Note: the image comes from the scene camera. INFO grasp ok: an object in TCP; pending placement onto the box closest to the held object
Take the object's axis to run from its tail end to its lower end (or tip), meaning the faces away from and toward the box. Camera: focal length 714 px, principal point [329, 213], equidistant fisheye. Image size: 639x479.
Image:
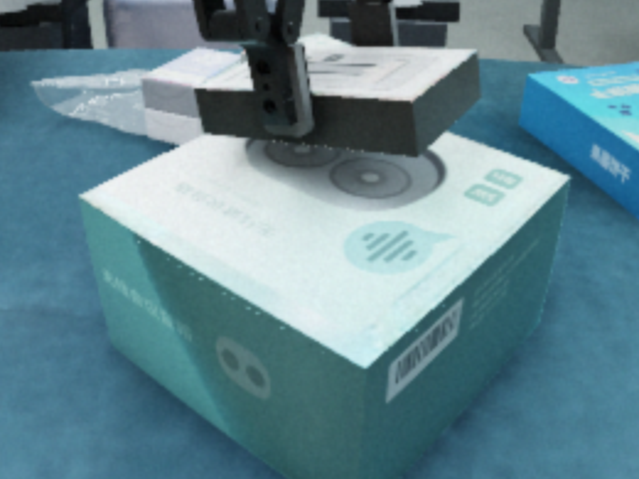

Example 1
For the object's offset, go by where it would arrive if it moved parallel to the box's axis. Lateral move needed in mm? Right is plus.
-3.9 mm
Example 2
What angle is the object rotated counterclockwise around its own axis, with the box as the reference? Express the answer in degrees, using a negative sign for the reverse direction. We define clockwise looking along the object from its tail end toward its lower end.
8
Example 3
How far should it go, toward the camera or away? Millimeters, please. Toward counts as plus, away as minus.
+20.7 mm
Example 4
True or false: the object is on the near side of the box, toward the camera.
False
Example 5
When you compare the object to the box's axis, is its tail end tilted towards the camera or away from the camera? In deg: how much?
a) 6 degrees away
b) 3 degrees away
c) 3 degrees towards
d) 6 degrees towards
a
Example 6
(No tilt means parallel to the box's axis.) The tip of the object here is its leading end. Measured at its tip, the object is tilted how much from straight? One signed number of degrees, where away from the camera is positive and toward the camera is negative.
-6°
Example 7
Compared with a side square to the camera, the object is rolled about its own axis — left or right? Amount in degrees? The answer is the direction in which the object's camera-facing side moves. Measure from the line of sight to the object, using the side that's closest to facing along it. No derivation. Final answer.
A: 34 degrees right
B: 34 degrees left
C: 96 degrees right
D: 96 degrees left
B
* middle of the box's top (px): [331, 184]
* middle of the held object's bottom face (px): [340, 115]
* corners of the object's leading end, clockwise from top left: [199, 135], [286, 86], [483, 98], [417, 158]
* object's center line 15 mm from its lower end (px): [336, 84]
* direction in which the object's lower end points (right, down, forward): [0.14, 0.88, 0.45]
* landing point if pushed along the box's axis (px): [340, 161]
